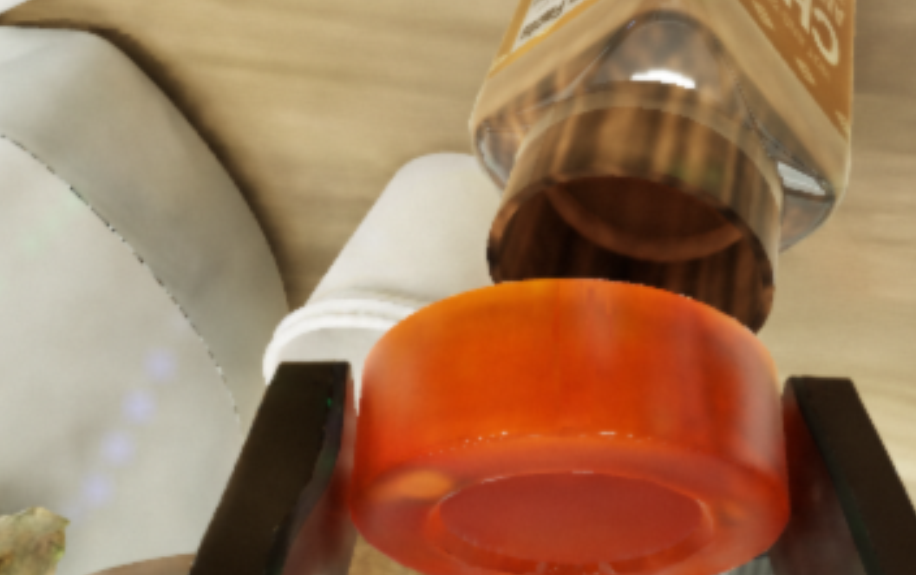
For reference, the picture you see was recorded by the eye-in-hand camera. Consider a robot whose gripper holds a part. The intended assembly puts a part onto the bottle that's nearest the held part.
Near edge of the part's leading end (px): [603, 276]
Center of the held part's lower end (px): [571, 397]
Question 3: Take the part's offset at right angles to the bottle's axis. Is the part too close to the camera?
Yes.
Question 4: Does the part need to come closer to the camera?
No.
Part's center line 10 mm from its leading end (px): [570, 483]
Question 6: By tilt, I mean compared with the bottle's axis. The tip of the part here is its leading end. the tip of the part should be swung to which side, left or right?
right
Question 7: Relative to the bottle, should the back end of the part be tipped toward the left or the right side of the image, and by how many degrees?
Toward the left side, 12 degrees
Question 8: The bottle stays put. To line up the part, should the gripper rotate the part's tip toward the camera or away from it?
Rotate the tip 7° away from the camera.
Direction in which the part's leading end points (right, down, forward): [0.00, -0.85, 0.53]
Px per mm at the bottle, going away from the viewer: 5.4
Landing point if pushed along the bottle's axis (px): [610, 243]
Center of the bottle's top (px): [627, 280]
